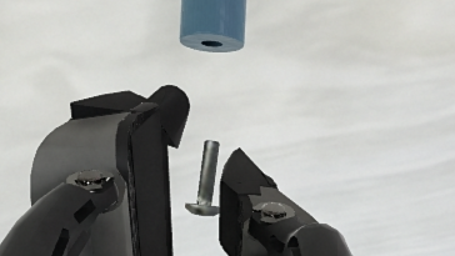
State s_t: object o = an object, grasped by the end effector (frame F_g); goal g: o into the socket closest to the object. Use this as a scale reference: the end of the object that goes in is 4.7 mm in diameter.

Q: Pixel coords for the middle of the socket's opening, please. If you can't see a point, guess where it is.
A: (211, 43)

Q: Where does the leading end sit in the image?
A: (212, 141)

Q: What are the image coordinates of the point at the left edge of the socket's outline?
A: (200, 42)

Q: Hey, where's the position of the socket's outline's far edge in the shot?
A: (211, 46)

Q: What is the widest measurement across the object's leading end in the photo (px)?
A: 16 px

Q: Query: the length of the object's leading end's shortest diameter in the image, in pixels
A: 1 px

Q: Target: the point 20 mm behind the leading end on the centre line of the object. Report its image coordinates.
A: (204, 205)

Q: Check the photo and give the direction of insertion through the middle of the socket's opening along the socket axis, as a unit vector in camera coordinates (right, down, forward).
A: [0.05, -1.00, -0.03]

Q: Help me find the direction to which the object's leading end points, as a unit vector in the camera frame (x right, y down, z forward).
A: [0.13, -0.99, -0.02]

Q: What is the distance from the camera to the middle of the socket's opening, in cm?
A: 15.3 cm

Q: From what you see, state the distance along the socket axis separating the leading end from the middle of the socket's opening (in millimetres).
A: 28.6 mm

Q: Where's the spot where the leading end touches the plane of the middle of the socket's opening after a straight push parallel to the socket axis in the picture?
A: (216, 46)

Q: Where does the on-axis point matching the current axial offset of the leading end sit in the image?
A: (207, 139)

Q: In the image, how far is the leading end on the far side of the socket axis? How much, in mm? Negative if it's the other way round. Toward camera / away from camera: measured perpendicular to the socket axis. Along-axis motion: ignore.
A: 2.9

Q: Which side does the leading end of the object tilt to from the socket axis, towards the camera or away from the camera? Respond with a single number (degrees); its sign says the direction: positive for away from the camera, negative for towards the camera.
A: 0

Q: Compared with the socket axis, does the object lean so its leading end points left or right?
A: right

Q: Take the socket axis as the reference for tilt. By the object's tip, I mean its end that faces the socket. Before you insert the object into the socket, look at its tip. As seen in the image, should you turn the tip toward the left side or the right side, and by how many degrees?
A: The left side, 4 degrees
